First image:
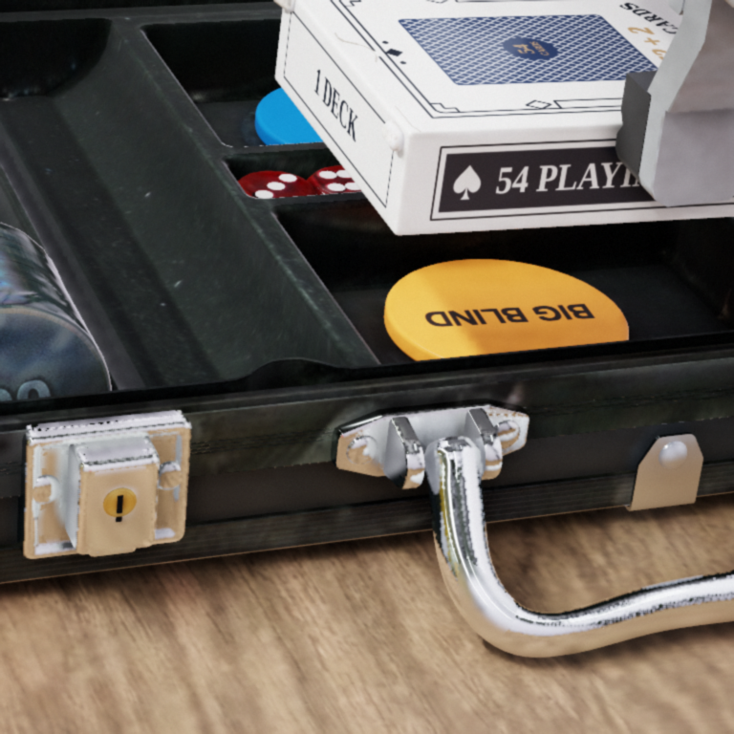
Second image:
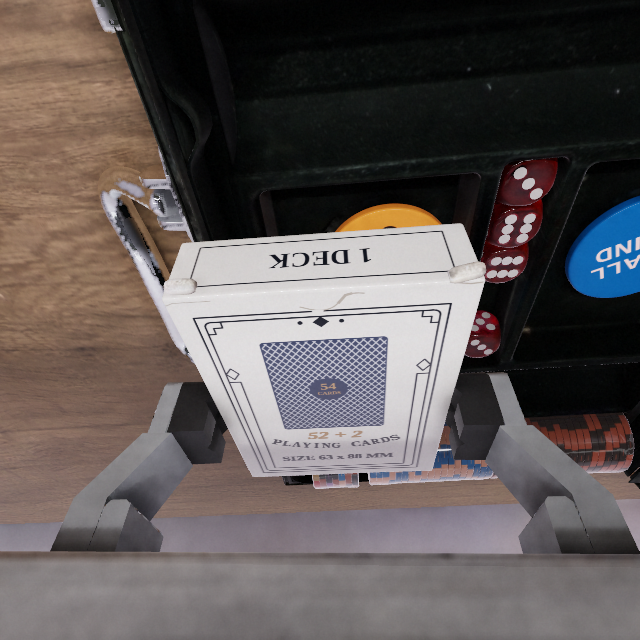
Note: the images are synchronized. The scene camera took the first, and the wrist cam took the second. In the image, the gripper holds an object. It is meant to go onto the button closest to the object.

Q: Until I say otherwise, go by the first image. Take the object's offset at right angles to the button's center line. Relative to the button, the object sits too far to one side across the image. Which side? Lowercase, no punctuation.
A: right
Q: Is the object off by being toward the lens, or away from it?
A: Toward the lens, 23.2 mm.
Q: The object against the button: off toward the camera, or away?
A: toward the camera
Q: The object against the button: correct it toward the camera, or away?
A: away
